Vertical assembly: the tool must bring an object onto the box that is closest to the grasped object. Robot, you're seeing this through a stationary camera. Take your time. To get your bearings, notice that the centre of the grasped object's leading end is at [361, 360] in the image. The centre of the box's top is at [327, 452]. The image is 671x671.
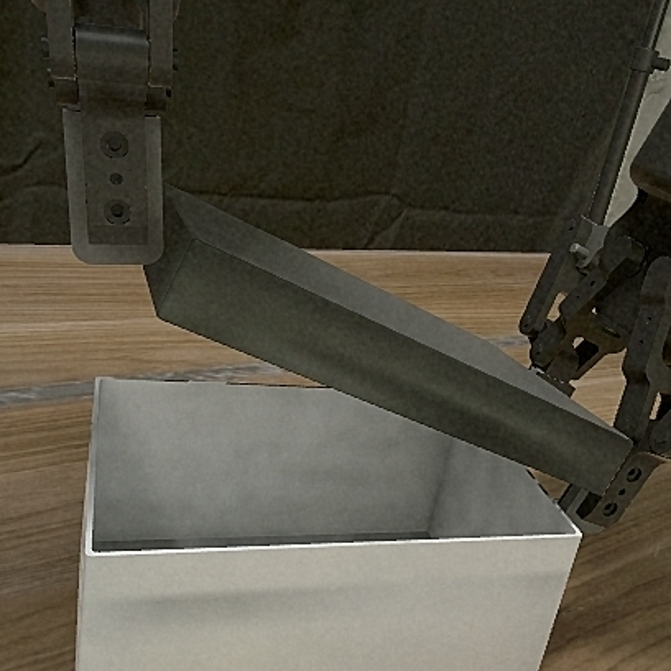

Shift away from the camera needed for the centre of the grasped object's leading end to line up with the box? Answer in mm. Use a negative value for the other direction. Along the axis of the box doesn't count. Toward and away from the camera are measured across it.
-8.3

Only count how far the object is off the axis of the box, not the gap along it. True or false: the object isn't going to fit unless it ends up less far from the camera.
True

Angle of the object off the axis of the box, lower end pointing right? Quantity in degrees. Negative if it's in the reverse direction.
-16

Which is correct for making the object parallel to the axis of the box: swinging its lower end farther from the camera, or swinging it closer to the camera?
Farther

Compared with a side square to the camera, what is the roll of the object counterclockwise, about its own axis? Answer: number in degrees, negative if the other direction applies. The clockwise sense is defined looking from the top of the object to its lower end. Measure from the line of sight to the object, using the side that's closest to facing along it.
25
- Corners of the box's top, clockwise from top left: [94, 375], [465, 392], [585, 536], [84, 557]
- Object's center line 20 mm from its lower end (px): [387, 311]
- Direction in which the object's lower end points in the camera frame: [-0.47, 0.87, 0.13]
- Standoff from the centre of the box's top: 34.4 mm
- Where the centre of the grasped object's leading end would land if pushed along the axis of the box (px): [344, 444]
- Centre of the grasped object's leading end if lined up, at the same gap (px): [344, 366]
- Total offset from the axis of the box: 9.9 mm
